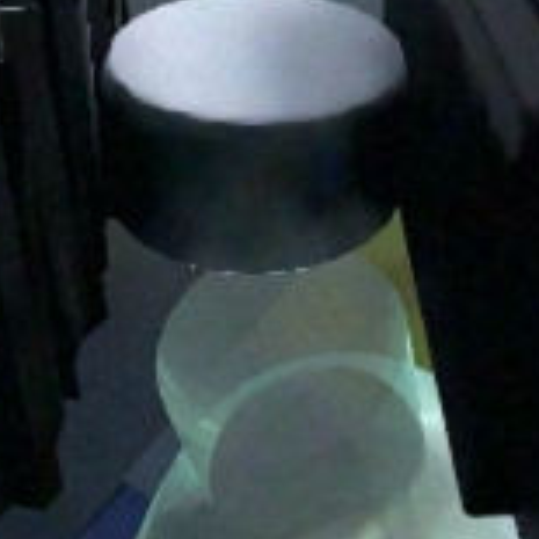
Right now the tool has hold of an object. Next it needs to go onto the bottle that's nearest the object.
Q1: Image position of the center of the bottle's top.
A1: [280, 339]
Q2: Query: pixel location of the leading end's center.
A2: [256, 189]
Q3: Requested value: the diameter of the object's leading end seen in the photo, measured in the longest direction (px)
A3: 288 px
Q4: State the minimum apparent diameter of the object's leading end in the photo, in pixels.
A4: 165 px
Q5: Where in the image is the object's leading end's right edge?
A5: [393, 174]
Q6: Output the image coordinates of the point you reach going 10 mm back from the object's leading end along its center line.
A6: [256, 88]
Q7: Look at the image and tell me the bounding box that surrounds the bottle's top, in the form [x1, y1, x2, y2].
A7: [155, 240, 408, 462]
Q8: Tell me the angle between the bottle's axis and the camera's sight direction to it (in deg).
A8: 37°
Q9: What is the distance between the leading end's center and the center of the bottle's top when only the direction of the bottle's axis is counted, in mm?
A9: 9.6 mm
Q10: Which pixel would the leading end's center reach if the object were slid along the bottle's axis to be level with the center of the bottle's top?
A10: [276, 260]
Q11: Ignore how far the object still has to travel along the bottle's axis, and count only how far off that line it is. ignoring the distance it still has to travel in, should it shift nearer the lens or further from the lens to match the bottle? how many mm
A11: nearer the lens, 8.6 mm
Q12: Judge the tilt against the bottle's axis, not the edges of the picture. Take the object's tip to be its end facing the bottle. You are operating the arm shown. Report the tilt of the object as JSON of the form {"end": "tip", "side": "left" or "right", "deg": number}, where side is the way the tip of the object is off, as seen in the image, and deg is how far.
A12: {"end": "tip", "side": "left", "deg": 13}
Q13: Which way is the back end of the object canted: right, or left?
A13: It's canted right.
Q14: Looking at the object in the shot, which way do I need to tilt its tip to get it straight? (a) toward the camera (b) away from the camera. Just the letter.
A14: b
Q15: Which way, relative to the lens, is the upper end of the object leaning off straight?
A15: Away from the lens
